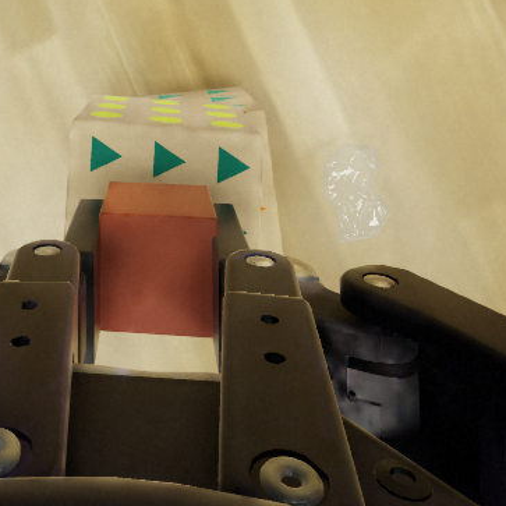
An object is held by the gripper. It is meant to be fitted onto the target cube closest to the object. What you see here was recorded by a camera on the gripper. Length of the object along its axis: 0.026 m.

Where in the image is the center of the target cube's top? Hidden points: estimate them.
(160, 224)
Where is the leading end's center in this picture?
(157, 232)
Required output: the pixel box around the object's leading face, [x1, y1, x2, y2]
[107, 180, 207, 285]
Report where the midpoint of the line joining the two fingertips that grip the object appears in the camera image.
(155, 240)
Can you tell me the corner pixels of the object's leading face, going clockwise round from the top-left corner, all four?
(108, 180), (207, 184), (207, 285), (107, 279)
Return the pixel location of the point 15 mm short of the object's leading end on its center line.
(157, 255)
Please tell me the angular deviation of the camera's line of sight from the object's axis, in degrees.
19
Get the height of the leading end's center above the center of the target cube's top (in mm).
12.7
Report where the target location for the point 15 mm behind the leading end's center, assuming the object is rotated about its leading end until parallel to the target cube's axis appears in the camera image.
(156, 255)
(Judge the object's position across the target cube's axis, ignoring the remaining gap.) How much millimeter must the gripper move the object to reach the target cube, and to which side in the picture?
0.8 mm to the right
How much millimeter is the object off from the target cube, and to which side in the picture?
0.8 mm to the left
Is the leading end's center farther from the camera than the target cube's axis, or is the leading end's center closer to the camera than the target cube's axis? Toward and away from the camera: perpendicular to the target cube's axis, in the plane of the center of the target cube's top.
Closer
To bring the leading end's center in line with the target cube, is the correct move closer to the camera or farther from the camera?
Farther
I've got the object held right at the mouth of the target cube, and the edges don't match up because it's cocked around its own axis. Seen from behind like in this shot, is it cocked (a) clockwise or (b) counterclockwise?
b
